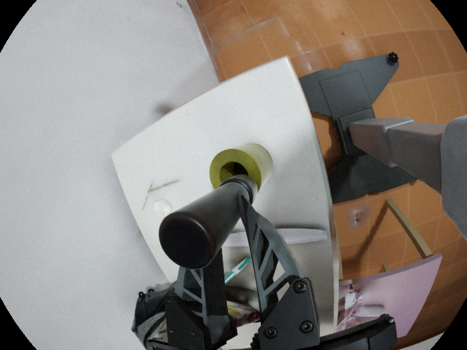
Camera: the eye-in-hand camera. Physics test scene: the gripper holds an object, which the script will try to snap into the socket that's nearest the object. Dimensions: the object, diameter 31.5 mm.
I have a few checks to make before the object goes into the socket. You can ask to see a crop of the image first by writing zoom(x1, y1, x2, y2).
zoom(150, 110, 310, 270)
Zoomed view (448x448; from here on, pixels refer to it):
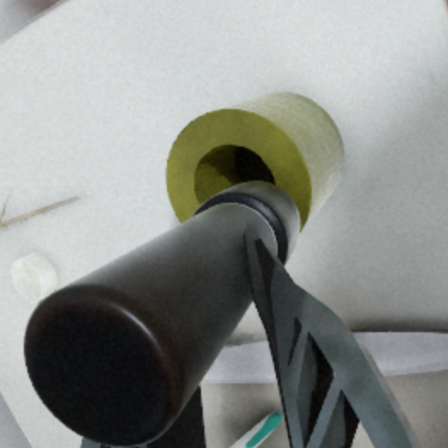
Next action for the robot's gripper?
Swing the object's tail end 9° to the left and 10° toward the bottom of the picture, pivoting on its leading end. Shift the object 11.9 mm to the left and 10.0 mm toward the top of the picture. Then push it straight in.
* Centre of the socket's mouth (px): (233, 188)
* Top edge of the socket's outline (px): (233, 144)
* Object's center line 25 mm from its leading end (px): (243, 237)
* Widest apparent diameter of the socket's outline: 90 px
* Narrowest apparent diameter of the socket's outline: 78 px
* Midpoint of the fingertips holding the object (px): (202, 243)
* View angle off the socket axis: 29°
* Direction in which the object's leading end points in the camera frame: [0.24, -0.11, 0.96]
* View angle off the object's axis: 15°
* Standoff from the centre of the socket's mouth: 4.9 mm
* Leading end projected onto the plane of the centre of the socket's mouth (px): (263, 218)
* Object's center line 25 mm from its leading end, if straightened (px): (230, 249)
